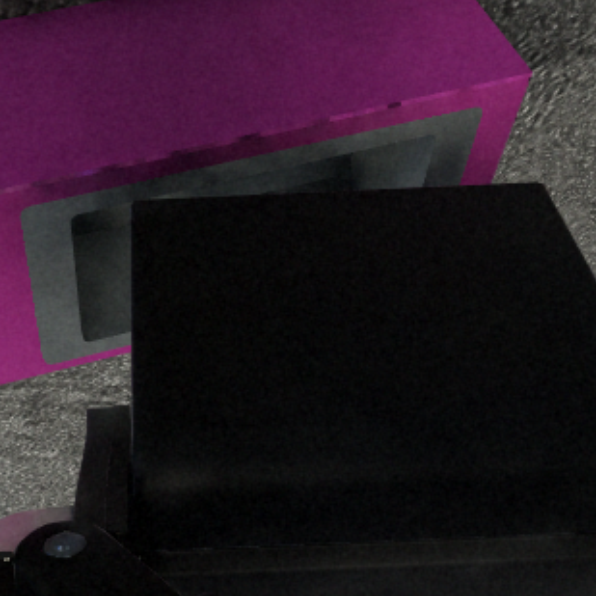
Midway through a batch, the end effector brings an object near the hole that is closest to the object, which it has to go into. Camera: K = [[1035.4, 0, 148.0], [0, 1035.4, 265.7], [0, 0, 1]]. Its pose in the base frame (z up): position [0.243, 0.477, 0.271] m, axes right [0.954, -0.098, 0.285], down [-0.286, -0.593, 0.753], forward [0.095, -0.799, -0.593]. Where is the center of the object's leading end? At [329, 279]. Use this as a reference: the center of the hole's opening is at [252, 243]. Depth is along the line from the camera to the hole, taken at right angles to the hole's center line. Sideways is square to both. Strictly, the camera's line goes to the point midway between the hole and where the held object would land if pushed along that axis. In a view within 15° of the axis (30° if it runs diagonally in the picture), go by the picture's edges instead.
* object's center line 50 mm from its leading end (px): [385, 500]
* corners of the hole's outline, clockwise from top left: [69, 216], [439, 132], [399, 264], [82, 343]
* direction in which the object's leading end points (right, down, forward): [-0.02, -0.62, 0.78]
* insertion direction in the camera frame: [-0.28, -0.75, 0.59]
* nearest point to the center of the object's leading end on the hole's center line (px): [287, 318]
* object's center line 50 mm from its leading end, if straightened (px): [456, 529]
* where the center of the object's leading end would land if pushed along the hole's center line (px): [291, 204]

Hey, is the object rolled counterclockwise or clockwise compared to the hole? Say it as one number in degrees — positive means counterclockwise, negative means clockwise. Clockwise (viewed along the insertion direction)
0

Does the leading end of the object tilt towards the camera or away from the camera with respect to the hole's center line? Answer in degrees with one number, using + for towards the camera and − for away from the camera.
-18

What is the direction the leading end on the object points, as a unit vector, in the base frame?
[0.23, -0.25, -0.94]

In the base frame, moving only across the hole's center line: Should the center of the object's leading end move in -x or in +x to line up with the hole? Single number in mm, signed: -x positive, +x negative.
8.0

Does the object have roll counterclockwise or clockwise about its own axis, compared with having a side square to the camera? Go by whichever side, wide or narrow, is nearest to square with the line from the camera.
clockwise

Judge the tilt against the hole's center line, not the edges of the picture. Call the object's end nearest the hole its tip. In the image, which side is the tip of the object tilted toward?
Right

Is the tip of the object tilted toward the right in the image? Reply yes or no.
yes

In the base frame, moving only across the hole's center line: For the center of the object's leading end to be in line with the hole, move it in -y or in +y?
-y

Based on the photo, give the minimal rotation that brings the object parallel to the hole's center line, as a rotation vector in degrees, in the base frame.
[15, 14, 0]

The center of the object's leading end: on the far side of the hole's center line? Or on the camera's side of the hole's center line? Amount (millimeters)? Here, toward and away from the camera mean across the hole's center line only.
camera's side, 6.0 mm

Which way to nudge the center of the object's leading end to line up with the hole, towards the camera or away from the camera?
away
